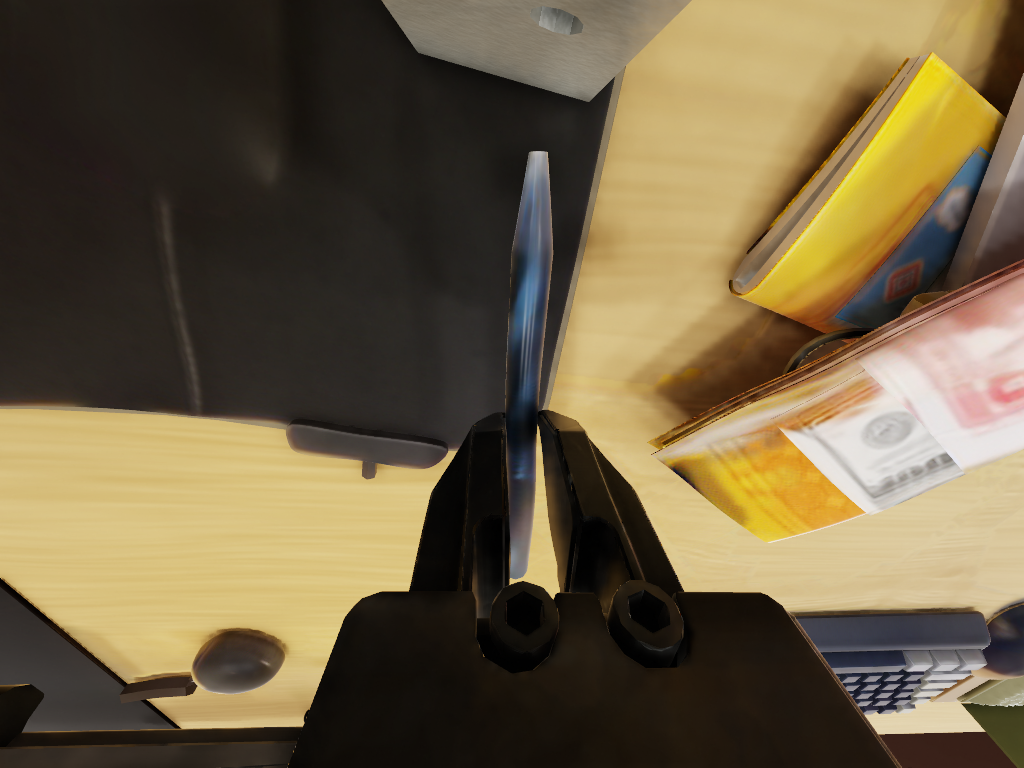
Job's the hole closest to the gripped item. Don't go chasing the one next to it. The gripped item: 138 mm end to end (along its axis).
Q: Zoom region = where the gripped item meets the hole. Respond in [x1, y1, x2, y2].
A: [310, 0, 810, 500]
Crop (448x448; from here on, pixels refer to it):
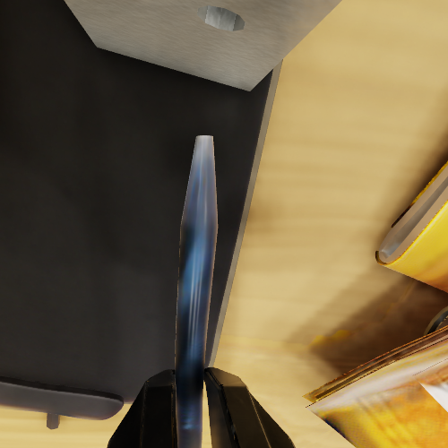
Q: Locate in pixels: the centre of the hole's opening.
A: x=221, y=19
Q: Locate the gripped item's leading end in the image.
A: x=204, y=136
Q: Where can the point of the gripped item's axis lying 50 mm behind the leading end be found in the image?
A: x=195, y=330
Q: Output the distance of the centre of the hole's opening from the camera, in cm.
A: 9.7 cm
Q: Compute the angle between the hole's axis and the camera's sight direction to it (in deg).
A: 73°
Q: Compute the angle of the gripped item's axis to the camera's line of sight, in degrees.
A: 84°
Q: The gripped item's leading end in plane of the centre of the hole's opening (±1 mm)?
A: No
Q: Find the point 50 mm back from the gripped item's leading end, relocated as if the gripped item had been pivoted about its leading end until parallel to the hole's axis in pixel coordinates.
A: x=164, y=324
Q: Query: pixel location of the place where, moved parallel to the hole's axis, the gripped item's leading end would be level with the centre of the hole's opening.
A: x=231, y=9
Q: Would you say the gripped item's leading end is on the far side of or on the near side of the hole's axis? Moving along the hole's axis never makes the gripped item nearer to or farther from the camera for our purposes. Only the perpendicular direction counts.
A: Near side
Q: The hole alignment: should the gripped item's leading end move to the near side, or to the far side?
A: Far side
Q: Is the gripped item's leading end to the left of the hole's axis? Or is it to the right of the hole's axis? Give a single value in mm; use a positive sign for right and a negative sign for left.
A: 1.7
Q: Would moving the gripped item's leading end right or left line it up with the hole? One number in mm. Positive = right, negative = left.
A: -1.7
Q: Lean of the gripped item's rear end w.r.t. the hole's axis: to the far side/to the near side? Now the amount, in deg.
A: Near side, 1°
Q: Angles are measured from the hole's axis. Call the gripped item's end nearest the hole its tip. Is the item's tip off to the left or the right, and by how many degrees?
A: The left, 11°
